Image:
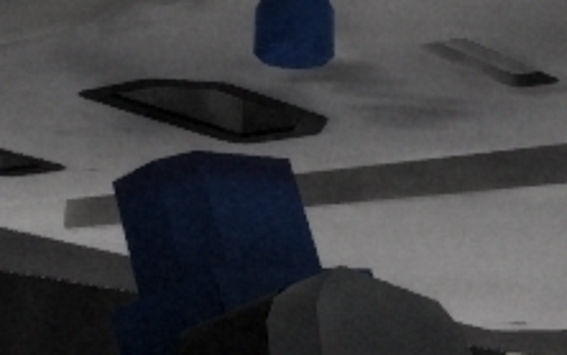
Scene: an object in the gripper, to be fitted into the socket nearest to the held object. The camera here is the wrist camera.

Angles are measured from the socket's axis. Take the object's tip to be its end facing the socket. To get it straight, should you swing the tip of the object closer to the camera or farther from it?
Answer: closer
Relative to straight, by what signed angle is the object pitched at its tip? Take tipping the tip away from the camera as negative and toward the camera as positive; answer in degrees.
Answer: -4°
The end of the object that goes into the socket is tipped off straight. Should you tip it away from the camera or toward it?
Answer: toward
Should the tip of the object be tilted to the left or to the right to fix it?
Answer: The tip should be tilted to the right.
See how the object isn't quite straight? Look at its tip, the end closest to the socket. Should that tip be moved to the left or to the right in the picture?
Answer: Right
